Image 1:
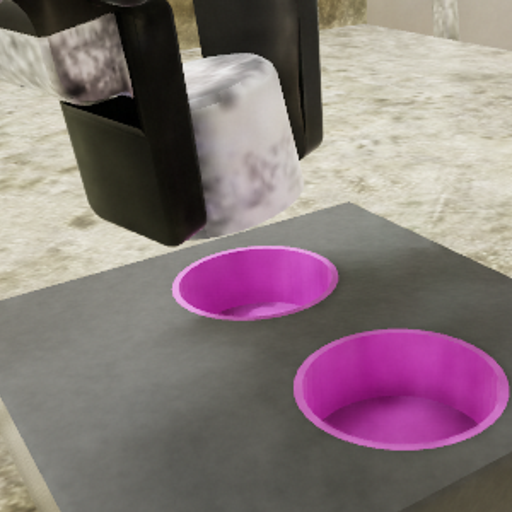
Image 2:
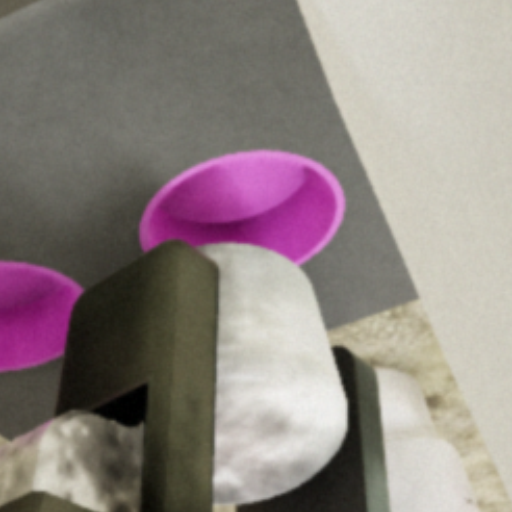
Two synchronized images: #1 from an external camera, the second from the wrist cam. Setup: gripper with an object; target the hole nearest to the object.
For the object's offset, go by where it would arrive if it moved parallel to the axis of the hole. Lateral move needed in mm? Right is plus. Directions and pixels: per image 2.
6.9 mm

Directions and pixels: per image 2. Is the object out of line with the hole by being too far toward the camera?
Yes

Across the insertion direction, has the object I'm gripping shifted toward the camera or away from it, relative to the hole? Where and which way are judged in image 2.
It has shifted toward the camera.

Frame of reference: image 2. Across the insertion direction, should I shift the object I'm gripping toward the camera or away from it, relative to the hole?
I should shift it away from the camera.

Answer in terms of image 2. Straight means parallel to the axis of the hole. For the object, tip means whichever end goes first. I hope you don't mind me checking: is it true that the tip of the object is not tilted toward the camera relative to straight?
Yes
